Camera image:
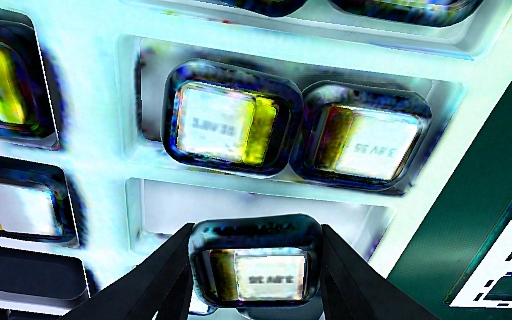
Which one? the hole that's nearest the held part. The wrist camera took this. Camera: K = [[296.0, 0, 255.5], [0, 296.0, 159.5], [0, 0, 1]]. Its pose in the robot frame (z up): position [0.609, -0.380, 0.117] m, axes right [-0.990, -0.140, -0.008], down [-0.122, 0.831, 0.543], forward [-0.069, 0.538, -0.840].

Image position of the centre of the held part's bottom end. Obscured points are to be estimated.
(254, 248)
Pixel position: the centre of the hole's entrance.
(254, 233)
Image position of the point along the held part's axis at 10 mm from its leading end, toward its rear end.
(254, 269)
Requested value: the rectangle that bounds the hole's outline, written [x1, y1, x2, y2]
[119, 176, 396, 278]
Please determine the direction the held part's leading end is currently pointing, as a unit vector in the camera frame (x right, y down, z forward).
[0.02, -0.52, 0.85]
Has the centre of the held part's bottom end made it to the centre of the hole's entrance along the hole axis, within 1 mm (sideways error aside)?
no
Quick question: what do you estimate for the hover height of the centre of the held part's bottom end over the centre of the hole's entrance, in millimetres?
17.8 mm
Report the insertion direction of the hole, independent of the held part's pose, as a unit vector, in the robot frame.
[0.00, 0.00, -1.00]
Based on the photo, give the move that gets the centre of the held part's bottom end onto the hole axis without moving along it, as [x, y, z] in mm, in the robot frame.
[-1.3, 10.4, 0.0]
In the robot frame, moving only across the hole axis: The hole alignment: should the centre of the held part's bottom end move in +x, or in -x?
-x
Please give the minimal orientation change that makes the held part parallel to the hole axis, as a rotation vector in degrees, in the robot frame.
[-1, -1, 0]
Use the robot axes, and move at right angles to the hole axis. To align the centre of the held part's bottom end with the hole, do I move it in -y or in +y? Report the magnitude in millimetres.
+y, 10.4 mm
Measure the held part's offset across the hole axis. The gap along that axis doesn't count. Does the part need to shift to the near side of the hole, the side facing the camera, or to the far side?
far
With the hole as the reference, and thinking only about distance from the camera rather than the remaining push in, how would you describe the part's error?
Closer to the camera than the target
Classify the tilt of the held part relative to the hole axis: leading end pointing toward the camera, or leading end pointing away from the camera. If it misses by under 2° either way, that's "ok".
ok
